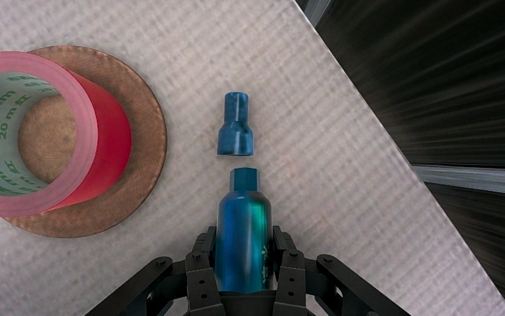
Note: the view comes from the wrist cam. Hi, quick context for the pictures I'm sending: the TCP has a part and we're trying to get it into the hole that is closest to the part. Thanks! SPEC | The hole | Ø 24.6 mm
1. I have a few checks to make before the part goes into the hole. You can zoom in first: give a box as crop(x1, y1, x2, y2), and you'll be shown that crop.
crop(170, 130, 350, 310)
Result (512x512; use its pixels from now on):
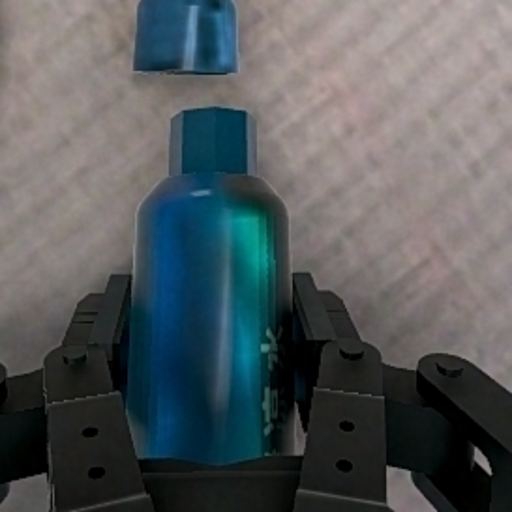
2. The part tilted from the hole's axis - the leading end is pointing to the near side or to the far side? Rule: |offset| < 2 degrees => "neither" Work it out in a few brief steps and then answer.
If it were straight, the part would be seen about 93° from end-on
It's seen about 73° from end-on
Its tail end leans 93 - 73 = 20° to the near side, so its leading end points to the far side
Answer: far side
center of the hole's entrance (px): (186,73)
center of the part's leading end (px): (213,119)
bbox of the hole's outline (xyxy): [140, 71, 231, 74]
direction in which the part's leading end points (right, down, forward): [0.00, -0.94, 0.34]
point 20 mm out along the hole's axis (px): (184,146)
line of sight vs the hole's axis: 89 degrees
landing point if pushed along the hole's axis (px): (214,73)
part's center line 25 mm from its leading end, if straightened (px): (212,210)
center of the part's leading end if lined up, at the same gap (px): (185,119)
